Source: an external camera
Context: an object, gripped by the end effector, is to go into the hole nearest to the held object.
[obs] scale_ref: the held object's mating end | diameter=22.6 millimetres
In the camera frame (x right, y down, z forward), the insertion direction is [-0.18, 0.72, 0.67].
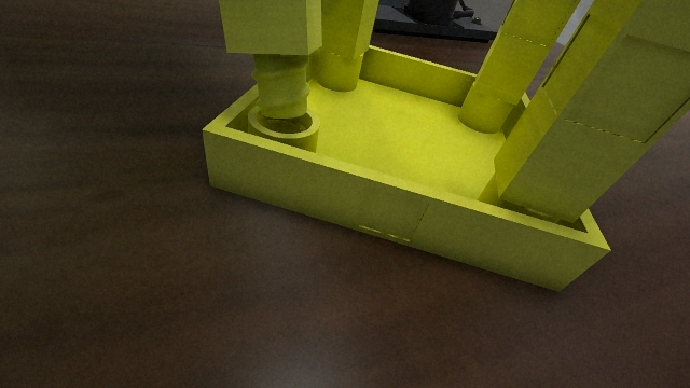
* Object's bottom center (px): (284, 111)
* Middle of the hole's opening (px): (285, 118)
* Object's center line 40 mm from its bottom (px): (275, 5)
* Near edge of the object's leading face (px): (282, 119)
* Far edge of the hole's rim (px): (285, 105)
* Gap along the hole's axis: 4 mm
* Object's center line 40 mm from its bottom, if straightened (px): (290, 10)
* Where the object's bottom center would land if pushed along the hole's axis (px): (283, 118)

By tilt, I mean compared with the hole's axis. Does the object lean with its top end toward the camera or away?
away

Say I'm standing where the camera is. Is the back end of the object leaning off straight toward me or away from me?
Away

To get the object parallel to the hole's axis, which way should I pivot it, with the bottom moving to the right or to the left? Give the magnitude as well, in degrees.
Left, 8 degrees

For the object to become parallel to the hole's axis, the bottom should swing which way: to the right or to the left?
Left
